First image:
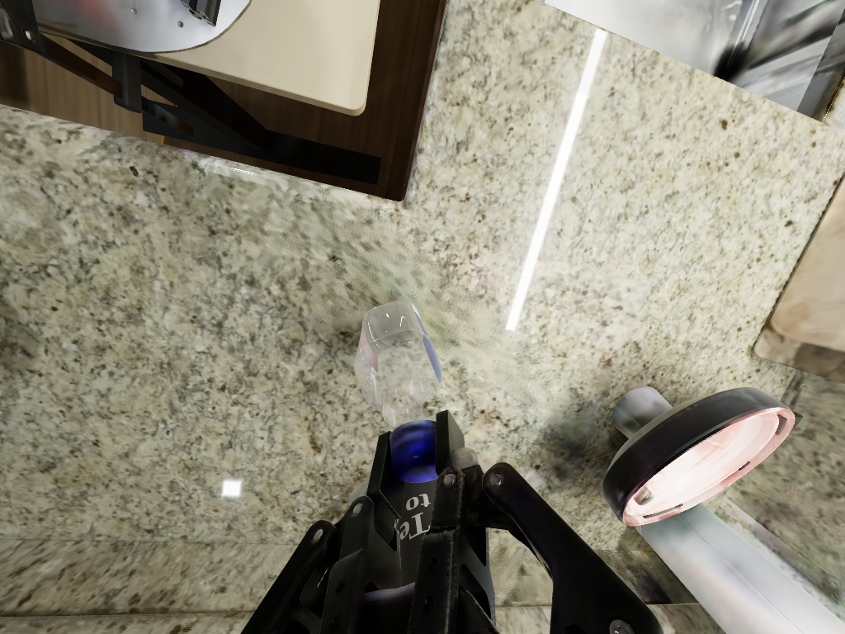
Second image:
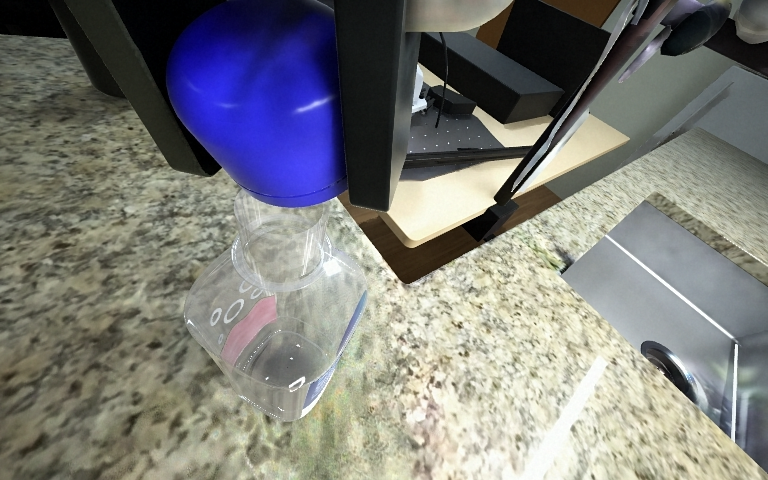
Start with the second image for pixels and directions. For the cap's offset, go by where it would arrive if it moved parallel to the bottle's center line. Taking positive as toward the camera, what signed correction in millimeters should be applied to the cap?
-5.0 mm
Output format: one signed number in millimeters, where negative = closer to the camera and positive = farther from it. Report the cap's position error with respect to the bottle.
-5.0
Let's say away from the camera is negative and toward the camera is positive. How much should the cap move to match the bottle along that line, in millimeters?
-5.0 mm
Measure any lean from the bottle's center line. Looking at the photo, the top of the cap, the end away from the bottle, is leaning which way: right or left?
left
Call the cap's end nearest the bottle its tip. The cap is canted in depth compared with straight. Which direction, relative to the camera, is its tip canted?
Away from the camera
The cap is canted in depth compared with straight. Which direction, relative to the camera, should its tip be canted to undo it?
Toward the camera
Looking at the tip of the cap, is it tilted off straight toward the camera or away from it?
Away
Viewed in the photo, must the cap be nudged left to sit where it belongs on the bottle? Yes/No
Yes
